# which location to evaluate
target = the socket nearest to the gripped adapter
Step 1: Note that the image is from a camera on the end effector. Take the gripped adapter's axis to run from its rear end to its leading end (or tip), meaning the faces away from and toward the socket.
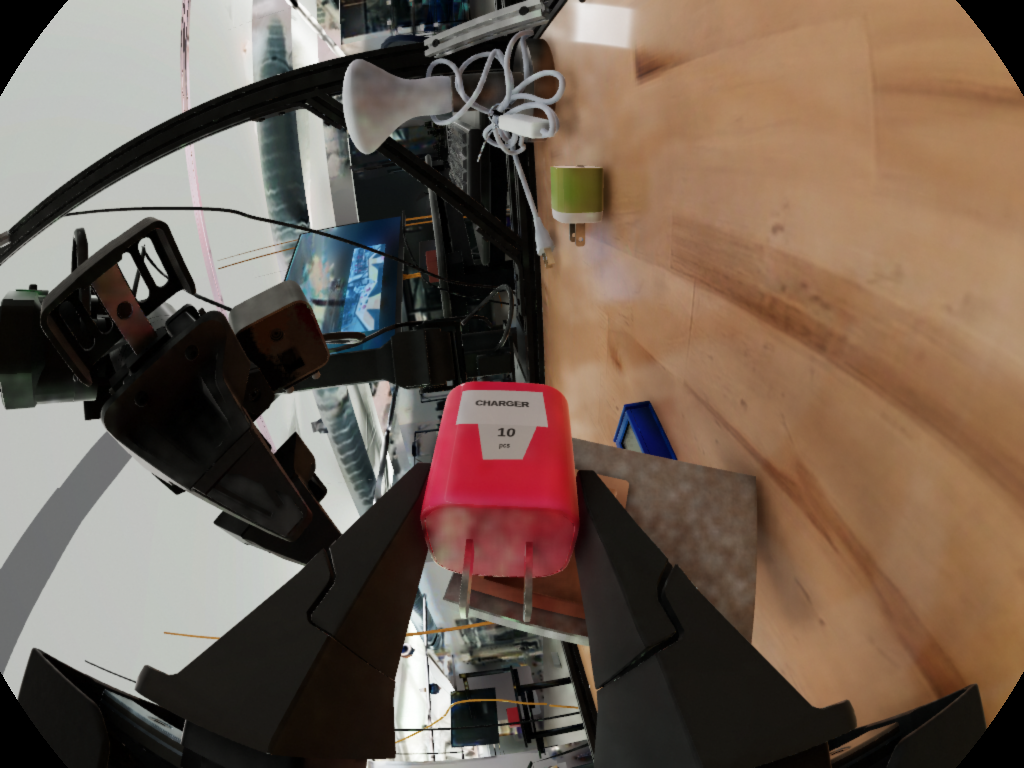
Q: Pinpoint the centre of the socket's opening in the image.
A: x=552, y=532
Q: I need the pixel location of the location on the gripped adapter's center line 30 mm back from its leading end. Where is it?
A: x=503, y=444
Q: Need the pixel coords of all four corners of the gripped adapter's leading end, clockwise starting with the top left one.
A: x=466, y=463, x=546, y=466, x=549, y=579, x=451, y=574
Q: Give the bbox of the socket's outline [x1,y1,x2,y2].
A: [478, 466, 617, 606]
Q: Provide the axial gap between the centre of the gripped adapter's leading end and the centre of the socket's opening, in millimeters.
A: 10 mm
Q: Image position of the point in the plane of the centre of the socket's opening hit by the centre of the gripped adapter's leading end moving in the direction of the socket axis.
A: x=504, y=528
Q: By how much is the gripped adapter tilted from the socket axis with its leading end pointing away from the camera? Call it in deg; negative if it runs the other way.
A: -11
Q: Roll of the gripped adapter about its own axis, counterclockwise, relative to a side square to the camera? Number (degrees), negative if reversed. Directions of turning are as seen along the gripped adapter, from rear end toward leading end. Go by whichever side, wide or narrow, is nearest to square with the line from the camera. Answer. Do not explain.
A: -3
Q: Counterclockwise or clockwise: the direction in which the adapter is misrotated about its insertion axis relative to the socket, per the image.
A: counterclockwise
